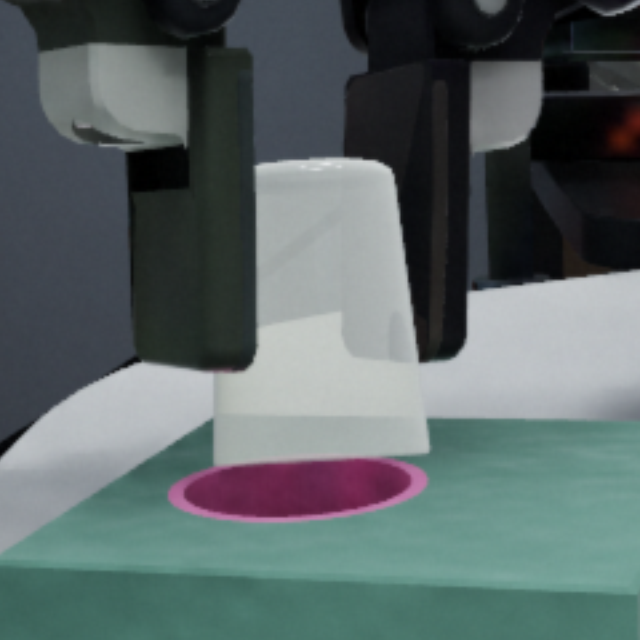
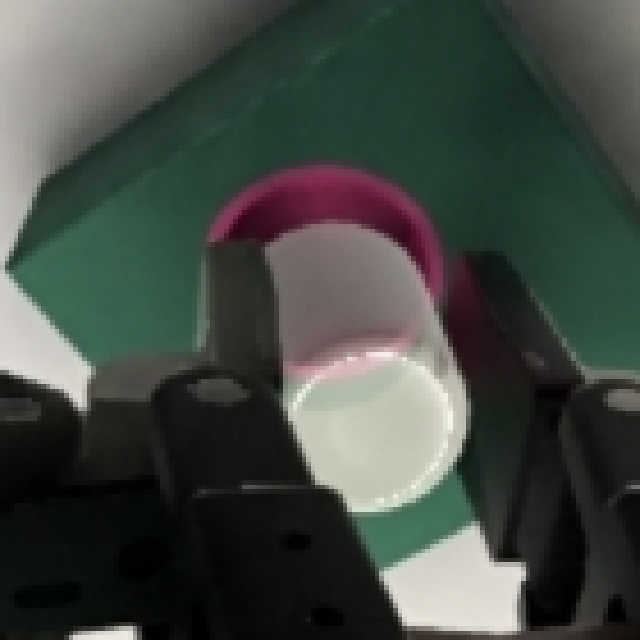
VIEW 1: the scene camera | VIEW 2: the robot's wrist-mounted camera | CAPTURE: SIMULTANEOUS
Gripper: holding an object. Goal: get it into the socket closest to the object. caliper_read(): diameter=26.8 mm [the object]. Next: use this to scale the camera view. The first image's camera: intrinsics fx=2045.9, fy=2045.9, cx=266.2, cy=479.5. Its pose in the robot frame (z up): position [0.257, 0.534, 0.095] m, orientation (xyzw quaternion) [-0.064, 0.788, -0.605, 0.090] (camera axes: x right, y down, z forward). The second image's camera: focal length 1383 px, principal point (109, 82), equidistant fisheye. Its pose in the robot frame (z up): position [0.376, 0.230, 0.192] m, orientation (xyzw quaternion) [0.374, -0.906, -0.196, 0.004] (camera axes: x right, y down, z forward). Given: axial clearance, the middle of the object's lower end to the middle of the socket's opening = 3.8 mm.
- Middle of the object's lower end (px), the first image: (321, 459)
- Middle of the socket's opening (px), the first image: (297, 485)
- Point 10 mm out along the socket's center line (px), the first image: (292, 408)
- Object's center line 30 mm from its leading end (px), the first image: (307, 216)
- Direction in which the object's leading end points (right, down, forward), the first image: [0.06, 1.00, 0.02]
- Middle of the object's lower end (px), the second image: (329, 318)
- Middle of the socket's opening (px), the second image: (322, 277)
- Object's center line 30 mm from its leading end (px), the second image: (364, 408)
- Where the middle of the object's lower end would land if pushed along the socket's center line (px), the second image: (329, 303)
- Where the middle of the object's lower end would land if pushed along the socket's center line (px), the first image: (323, 489)

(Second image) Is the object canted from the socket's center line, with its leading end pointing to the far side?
Yes

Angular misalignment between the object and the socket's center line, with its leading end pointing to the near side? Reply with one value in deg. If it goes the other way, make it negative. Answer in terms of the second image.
-11

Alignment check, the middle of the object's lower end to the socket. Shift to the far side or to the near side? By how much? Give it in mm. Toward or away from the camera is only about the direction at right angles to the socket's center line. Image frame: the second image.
Near side, 4 mm

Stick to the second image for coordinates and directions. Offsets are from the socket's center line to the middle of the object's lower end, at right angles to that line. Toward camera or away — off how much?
4 mm away from the camera.

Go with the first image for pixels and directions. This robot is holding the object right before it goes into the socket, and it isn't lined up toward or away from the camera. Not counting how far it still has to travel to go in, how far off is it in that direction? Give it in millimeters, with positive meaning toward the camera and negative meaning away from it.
+3 mm

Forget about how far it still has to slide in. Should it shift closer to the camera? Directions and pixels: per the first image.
No
